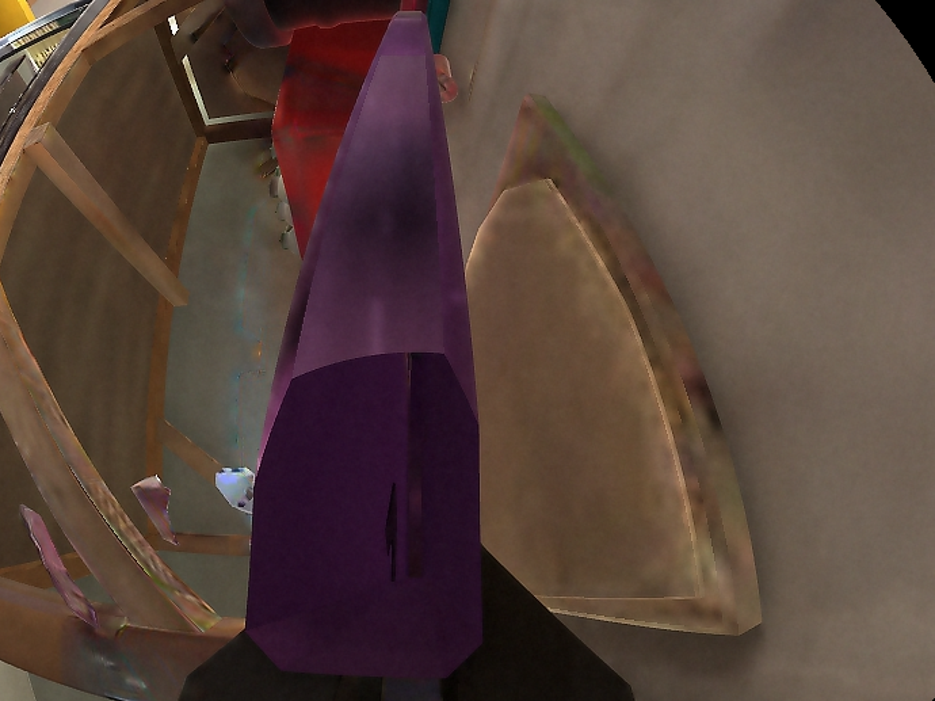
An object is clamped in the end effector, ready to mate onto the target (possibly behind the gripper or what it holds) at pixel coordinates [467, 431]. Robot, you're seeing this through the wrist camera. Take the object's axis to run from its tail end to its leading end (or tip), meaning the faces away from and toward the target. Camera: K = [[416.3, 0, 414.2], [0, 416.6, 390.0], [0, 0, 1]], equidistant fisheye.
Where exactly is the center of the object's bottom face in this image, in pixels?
[427, 374]

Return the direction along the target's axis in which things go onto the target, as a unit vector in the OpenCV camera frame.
[0.99, -0.02, 0.13]

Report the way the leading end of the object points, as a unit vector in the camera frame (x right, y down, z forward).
[1.00, 0.00, -0.01]

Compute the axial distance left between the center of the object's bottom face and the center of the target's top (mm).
19 mm

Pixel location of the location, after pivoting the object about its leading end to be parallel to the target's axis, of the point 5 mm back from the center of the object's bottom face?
[412, 375]

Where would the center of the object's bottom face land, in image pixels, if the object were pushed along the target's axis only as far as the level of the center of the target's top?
[481, 373]

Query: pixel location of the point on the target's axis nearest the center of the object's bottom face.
[419, 433]

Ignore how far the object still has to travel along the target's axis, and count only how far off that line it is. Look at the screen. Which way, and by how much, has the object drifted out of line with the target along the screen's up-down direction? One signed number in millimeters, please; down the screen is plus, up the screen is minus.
-21 mm

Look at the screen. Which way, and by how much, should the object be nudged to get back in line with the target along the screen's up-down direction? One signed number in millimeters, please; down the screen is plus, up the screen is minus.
+21 mm

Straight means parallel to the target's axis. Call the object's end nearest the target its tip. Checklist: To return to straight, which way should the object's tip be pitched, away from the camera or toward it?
The tip should be pitched 8° away from the camera.

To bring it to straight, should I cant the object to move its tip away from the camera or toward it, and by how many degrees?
Tip away from the camera, 8°

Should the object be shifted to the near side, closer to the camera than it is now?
No

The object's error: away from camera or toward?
Toward the camera.

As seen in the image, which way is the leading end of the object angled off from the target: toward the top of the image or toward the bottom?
bottom

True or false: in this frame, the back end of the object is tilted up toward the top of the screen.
True
